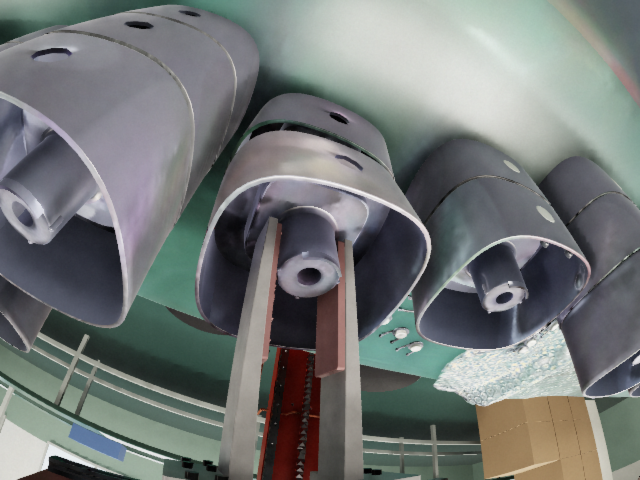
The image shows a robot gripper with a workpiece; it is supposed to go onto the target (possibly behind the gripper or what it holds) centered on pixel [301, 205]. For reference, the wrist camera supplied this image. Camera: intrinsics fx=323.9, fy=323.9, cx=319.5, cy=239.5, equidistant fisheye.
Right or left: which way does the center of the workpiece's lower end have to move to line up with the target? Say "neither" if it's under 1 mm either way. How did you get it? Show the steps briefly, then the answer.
Leading end at (301, 219), target at (301, 205)
Gap along the axis ≈ 10.1 mm
Pushed straight on, it lands at (304, 207)
Its miss has a component of 2.8 px right
Scale that way ≈ 2.05 px/mm
Offset = 2.8 / 2.05 = 1.4 mm
So: left
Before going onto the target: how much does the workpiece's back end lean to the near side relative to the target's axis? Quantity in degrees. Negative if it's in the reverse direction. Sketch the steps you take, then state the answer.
Leading end at (301, 219)
30 mm back along its center line: (307, 263)
If it were straight, that would be at (293, 267)
The difference has a component of 5.6 px to the near side
At about 1.72 px/mm, that's 5.6 / 1.72 = 3.3 mm
Its back end leans asin(3.3 / 30) = 6° that way, so its leading end points to the far side
So: 6
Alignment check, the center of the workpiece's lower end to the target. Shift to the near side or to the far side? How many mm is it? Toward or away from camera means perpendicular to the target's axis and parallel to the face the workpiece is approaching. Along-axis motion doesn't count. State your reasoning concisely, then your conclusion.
Leading end at (301, 219), target at (301, 205)
Gap along the axis ≈ 10.1 mm
Pushed straight on, it lands at (304, 207)
Its miss has a component of 0.8 px to the far side
Scale that way ≈ 1.64 px/mm
Offset = 0.8 / 1.64 = 0.5 mm
So: 0.5 mm to the near side
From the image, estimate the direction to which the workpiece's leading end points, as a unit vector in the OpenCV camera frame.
[-0.11, -0.61, 0.78]
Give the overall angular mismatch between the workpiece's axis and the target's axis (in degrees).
12
